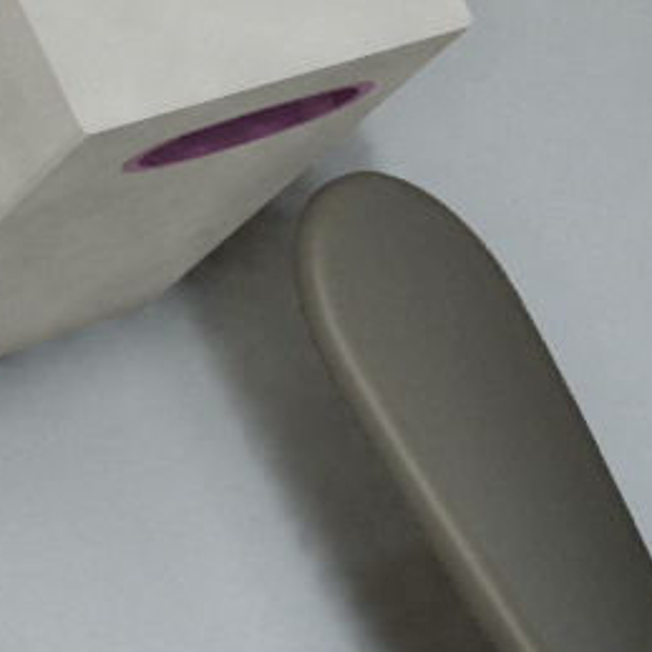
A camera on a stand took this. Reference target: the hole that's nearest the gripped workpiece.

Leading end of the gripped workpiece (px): (338, 176)
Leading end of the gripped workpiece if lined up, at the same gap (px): (286, 202)
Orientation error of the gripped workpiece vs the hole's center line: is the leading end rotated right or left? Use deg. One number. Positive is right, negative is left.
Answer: -1
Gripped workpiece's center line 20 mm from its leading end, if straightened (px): (455, 407)
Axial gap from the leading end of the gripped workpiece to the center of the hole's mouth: 6.6 mm
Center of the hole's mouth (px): (249, 128)
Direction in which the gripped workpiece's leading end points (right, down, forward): [-0.46, -0.86, 0.24]
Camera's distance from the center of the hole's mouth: 25.8 cm
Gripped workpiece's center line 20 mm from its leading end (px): (459, 406)
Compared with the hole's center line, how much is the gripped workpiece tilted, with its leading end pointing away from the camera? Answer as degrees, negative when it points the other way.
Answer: -1
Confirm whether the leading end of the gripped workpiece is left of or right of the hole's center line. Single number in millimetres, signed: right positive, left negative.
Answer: 4.5
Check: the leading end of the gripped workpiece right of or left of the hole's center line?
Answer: Right
